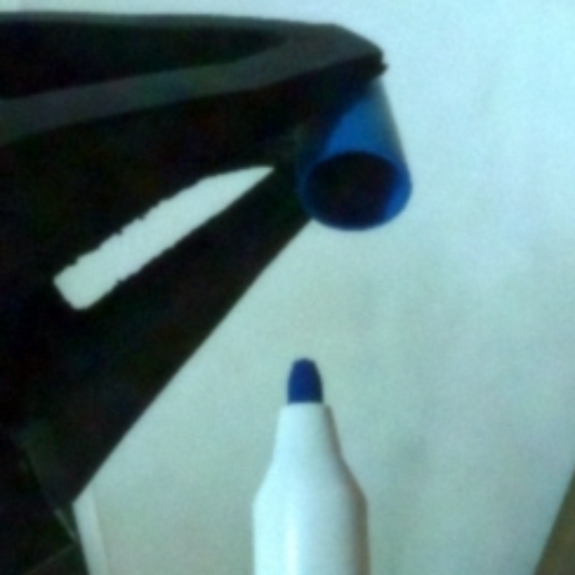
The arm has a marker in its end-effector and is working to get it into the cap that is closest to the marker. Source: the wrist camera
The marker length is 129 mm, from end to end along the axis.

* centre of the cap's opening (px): (354, 190)
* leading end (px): (303, 357)
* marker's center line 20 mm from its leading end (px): (310, 524)
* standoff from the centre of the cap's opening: 28 mm
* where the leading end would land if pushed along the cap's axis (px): (296, 215)
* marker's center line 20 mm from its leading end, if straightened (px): (310, 501)
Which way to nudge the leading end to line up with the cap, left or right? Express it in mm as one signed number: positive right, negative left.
8
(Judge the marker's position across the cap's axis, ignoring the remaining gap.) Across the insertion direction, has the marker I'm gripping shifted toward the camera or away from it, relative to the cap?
It has shifted away from the camera.
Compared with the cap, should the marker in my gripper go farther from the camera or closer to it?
It should go closer to the camera.
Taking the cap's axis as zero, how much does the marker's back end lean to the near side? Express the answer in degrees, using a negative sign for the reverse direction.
-22
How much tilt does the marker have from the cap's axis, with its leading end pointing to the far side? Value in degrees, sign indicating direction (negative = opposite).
-22
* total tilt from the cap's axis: 22 degrees
